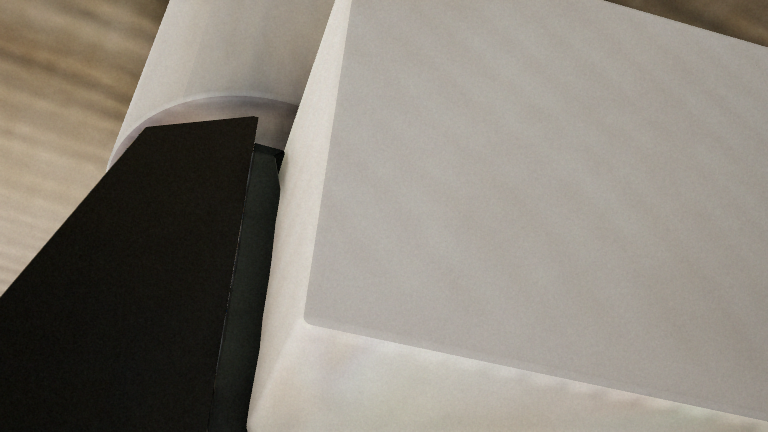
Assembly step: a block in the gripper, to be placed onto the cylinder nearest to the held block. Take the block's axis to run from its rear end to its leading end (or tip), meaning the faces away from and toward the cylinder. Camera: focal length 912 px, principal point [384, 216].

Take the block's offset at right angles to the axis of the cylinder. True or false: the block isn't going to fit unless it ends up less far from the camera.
False
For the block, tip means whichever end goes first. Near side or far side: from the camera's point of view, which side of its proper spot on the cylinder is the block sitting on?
Near side
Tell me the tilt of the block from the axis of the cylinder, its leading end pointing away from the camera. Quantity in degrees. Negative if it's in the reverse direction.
-9
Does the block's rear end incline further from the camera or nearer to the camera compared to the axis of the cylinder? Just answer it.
Further
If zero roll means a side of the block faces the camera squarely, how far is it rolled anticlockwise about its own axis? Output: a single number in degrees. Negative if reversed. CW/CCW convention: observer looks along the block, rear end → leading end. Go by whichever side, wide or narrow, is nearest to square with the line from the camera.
-17
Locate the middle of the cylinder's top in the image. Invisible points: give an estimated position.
[253, 216]
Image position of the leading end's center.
[425, 242]
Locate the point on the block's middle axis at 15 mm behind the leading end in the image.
[415, 392]
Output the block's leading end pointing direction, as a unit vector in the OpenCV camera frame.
[0.08, -0.79, 0.60]
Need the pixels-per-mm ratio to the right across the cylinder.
10.4
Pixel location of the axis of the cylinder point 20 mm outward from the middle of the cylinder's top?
[221, 386]
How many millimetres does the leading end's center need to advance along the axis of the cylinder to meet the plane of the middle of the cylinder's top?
5.3 mm
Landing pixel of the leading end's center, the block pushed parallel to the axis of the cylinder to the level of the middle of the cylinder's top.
[425, 202]
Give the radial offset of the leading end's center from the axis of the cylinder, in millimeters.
16.8 mm
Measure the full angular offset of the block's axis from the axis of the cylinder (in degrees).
9°
